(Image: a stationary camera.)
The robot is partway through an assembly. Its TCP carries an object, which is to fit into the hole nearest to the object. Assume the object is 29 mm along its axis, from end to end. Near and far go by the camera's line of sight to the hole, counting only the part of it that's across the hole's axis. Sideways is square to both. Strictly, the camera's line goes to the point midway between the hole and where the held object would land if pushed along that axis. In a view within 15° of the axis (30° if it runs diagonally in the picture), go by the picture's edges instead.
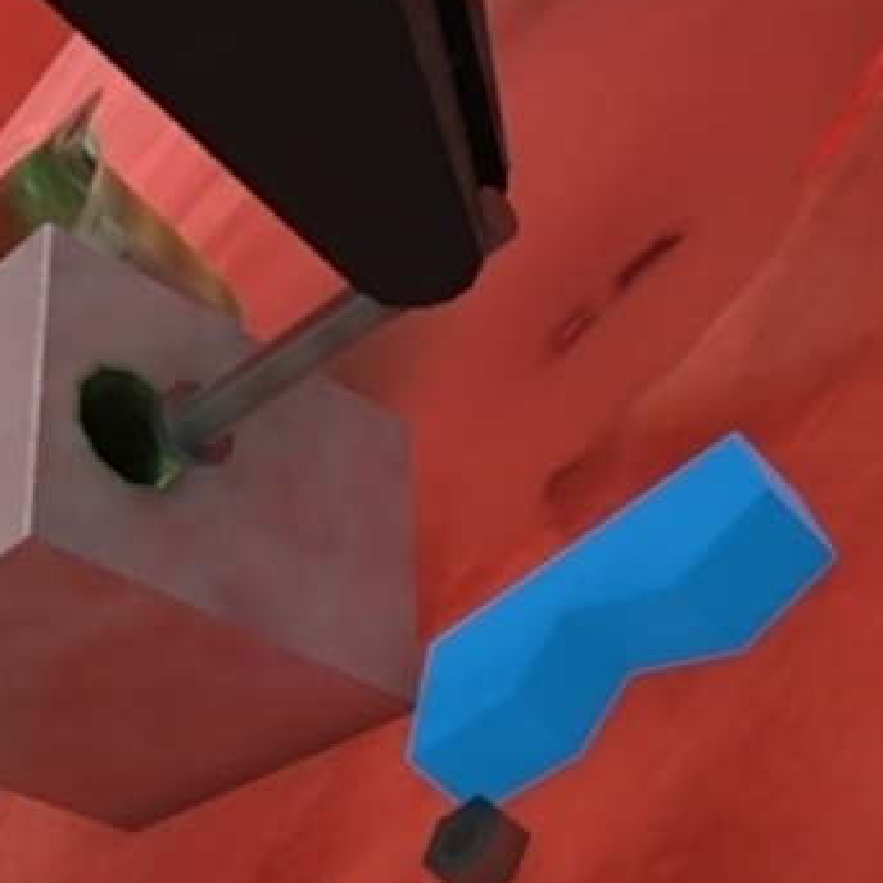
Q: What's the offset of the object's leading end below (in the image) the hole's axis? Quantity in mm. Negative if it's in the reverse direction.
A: 2.3
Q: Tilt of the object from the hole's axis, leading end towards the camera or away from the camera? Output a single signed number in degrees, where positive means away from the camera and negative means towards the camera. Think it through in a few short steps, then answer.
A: Leading end at (176, 437)
20 mm back along its center line: (387, 291)
If it were straight, that would be at (393, 292)
The difference has a component of 4.7 px towards the camera
At about 9.25 px/mm, that's 4.7 / 9.25 = 0.5 mm
Its back end leans asin(0.5 / 20) = 1° that way, so its leading end points away from the camera
So: 1
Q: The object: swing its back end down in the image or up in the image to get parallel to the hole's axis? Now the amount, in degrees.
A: down, 1°
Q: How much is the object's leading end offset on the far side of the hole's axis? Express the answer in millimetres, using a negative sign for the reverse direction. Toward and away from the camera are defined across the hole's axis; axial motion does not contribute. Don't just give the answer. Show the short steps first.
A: Leading end at (176, 437), hole at (130, 426)
Gap along the axis ≈ 2.4 mm
Pushed straight in, it lands at (154, 452)
Its miss has a component of 5.4 px away from the camera
Scale that way ≈ 9.61 px/mm
Offset = 5.4 / 9.61 = 0.6 mm
So: 0.6
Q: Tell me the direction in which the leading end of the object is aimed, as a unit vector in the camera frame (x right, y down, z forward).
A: [-0.60, 0.30, 0.75]
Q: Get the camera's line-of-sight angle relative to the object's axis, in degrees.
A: 49°
